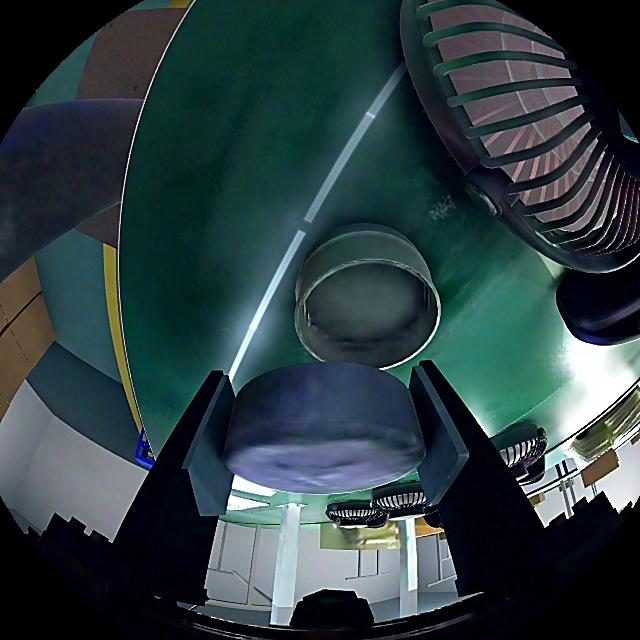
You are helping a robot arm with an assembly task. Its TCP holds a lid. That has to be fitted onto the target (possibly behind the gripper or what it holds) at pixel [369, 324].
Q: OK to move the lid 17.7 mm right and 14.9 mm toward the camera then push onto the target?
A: No. Tilt the lid's rear end 4 deg left, pivoting on its leading end. Then make that move, and slide it straight on.
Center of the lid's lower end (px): (323, 420)
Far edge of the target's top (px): (366, 372)
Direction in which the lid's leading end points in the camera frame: [-0.02, -0.62, 0.78]
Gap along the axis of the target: 32.6 mm
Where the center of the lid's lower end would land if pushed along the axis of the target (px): (326, 352)
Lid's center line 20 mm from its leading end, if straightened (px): (320, 475)
